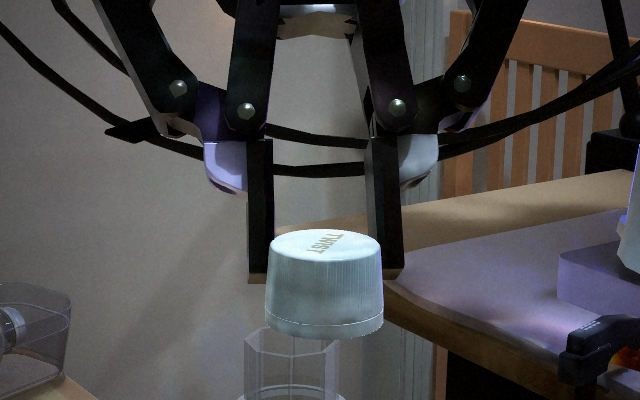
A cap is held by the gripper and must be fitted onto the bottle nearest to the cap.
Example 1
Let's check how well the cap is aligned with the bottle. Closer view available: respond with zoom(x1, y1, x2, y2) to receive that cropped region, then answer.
zoom(140, 130, 410, 400)
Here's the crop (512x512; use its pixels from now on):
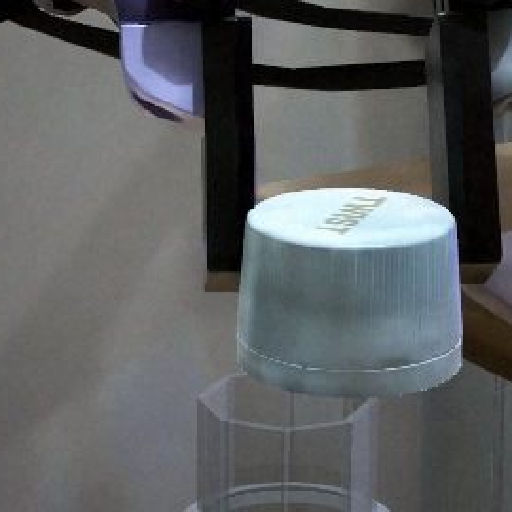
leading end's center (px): (349,358)
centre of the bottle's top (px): (288,398)
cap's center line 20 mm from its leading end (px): (352,225)
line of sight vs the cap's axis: 70°
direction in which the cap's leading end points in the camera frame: [-0.02, 0.97, 0.26]
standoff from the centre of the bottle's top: 9.9 mm
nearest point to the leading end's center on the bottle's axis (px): (289,334)
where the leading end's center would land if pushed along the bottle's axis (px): (348,423)
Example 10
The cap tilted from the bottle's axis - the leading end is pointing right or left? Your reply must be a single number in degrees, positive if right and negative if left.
0
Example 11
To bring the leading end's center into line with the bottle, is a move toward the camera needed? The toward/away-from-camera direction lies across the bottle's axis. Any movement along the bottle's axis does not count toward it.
no
